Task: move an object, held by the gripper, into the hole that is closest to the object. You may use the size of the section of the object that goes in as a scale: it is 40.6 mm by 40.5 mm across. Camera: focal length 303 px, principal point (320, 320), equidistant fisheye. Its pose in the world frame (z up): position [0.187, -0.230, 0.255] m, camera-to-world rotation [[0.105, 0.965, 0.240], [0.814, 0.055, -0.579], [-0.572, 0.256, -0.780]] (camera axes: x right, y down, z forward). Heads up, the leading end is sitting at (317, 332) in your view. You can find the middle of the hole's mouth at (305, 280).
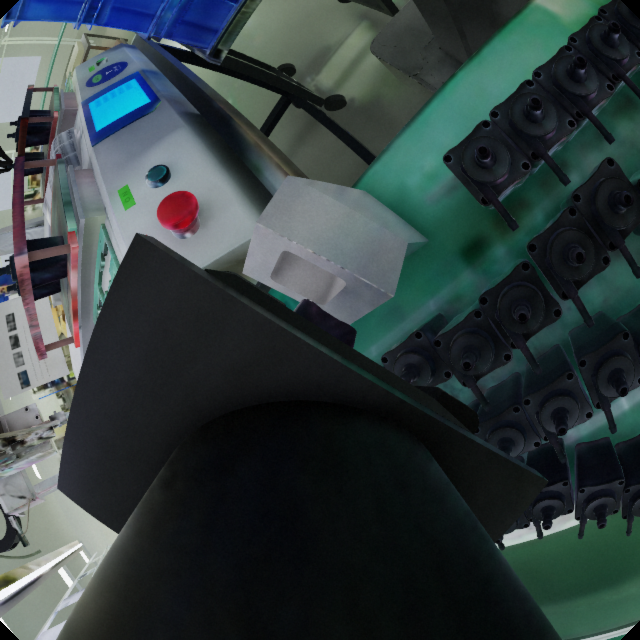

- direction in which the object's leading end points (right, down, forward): [0.29, -0.60, 0.75]
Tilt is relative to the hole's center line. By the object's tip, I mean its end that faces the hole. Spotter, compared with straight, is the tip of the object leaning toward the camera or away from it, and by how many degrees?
Away from the camera, 25°
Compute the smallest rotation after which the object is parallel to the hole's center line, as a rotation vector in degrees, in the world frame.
[10, 21, -10]
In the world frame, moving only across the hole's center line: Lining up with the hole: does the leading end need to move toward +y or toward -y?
-y
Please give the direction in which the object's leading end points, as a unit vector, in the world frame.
[-0.37, -0.23, -0.90]
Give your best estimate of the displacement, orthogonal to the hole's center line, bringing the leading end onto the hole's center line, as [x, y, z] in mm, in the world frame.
[-9.4, -14.7, 9.0]
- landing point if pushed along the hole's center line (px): (333, 292)
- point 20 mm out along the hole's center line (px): (293, 306)
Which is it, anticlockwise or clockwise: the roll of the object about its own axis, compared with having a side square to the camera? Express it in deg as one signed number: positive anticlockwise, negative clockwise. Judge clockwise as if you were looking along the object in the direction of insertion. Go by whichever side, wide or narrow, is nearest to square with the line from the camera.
-9
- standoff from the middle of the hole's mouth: 29.9 mm
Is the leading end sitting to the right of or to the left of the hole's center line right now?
right
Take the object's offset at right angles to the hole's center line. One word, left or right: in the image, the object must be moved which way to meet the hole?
left
